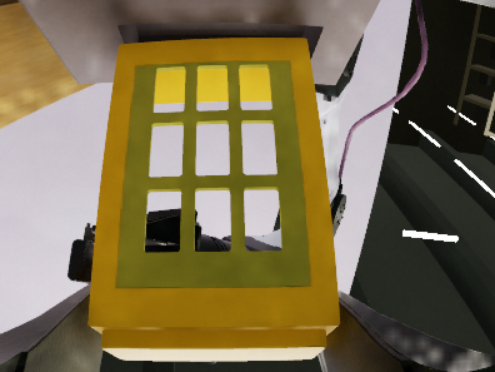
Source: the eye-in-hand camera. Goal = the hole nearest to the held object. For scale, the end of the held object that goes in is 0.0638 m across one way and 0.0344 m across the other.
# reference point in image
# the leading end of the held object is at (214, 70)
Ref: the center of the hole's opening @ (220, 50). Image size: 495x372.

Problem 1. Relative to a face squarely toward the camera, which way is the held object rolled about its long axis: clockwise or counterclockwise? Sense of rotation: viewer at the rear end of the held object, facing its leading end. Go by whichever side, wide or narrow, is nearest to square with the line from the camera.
Counterclockwise

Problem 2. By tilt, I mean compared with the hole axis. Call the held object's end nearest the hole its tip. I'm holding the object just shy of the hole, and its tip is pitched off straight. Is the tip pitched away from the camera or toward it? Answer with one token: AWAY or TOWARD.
AWAY

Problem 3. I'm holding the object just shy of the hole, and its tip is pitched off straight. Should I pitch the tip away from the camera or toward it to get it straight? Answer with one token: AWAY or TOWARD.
TOWARD

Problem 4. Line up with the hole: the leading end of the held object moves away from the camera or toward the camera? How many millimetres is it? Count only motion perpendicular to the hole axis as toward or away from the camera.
Toward, 4 mm

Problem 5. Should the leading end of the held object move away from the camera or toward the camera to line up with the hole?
Toward

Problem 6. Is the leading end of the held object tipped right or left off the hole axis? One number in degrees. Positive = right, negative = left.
-1

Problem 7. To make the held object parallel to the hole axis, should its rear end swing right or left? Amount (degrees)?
Left, 1°

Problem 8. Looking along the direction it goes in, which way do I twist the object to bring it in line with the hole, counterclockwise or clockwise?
Twist it 2° clockwise.

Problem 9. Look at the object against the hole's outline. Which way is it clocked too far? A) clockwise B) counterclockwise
B

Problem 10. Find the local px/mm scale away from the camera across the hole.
1.3

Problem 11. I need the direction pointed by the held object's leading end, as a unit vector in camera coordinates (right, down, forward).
[0.01, -0.95, 0.31]

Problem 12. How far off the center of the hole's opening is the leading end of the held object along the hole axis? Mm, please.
7 mm

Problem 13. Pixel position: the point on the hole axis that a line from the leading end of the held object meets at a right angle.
(219, 66)

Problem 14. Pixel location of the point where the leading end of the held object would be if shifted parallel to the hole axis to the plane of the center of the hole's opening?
(214, 55)
